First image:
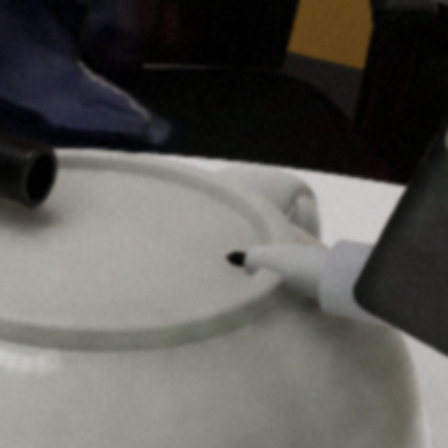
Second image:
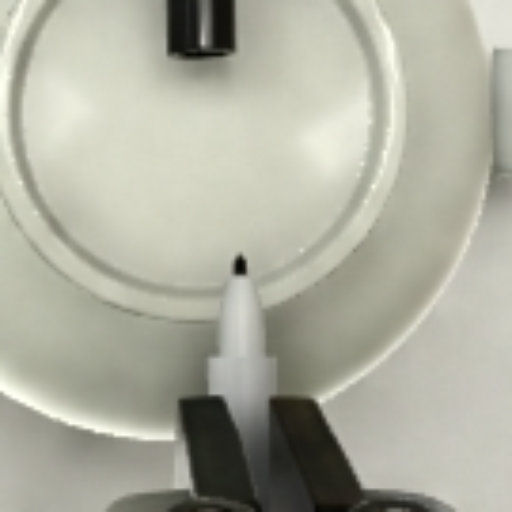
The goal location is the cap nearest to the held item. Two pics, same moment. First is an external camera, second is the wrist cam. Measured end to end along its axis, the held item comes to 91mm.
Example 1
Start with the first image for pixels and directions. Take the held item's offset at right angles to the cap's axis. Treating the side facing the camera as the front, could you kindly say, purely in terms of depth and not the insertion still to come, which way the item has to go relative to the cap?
Toward the front
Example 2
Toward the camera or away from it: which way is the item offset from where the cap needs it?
Away
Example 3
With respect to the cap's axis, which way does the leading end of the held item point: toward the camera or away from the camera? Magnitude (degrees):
Away, 6°
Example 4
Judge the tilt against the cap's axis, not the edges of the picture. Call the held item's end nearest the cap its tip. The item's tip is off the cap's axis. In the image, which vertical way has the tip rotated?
Down
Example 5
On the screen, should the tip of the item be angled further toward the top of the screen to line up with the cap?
Yes
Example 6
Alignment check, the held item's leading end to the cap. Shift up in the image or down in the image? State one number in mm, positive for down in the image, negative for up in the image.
-3.4
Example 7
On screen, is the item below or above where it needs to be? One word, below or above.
below
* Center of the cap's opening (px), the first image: (39,177)
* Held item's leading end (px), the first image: (224,256)
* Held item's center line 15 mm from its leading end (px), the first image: (327,275)
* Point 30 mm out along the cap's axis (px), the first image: (220,229)
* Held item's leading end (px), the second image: (239,251)
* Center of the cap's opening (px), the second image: (202,55)
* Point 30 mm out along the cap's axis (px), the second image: (208,261)
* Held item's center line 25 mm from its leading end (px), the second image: (242,416)
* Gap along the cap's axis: 28.9 mm
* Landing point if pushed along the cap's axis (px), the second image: (233,59)
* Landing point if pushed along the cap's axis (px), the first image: (58,205)
